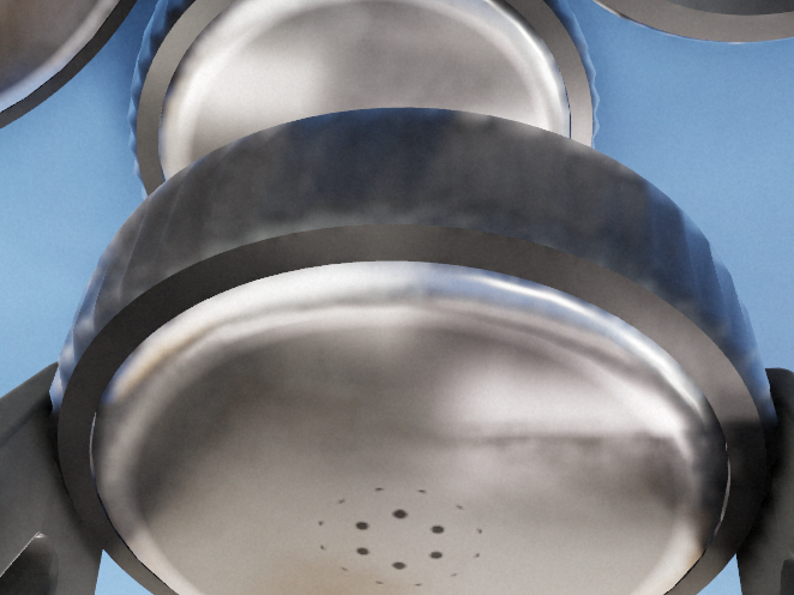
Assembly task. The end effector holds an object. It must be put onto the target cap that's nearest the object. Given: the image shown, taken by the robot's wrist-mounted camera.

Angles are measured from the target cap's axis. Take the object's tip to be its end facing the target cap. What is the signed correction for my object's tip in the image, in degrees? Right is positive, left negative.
-6°
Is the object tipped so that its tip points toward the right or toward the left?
Its tip points toward the right.
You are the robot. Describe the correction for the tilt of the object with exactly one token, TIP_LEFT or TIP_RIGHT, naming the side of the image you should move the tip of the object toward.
TIP_LEFT
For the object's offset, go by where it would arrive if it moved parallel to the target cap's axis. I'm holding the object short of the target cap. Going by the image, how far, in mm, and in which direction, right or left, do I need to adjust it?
2 mm, left
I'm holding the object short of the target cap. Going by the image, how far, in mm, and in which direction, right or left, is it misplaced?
2 mm, right
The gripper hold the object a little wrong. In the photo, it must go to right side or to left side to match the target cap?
Left side
